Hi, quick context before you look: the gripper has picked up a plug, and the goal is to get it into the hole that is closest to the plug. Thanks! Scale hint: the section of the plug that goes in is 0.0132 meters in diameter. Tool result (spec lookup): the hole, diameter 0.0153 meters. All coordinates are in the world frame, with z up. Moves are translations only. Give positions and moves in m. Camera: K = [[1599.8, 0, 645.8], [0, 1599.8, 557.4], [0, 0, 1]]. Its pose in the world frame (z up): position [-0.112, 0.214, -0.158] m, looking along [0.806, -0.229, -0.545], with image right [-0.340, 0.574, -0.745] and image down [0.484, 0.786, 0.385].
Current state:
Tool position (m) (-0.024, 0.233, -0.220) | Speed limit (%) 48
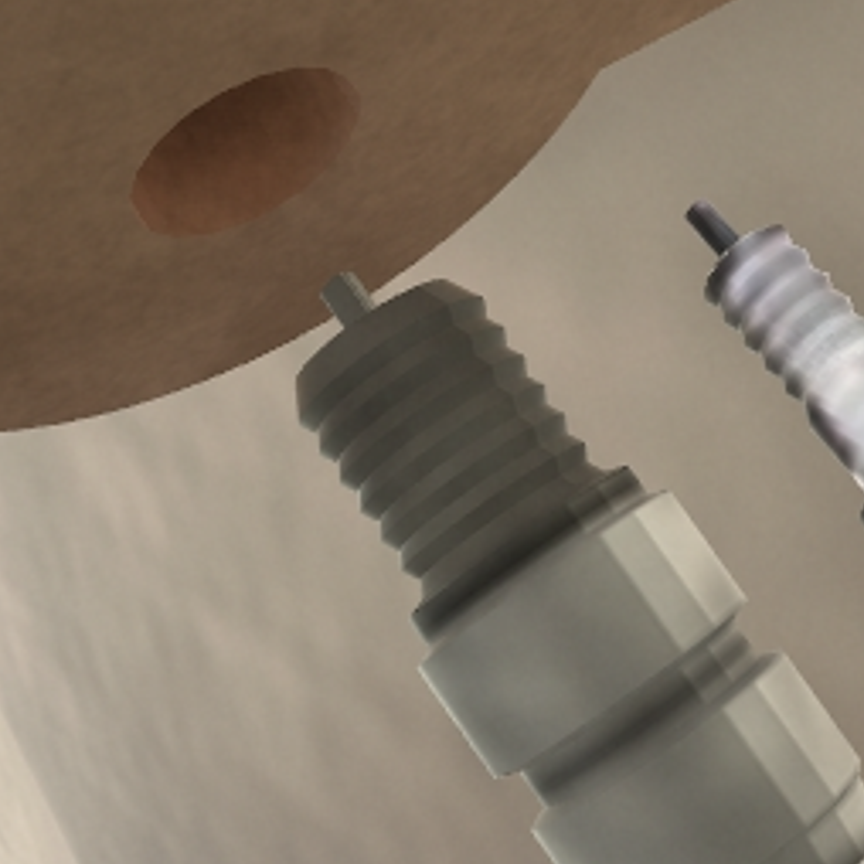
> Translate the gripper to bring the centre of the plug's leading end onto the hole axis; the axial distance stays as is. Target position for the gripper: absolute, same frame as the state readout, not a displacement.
(-0.024, 0.233, -0.220)
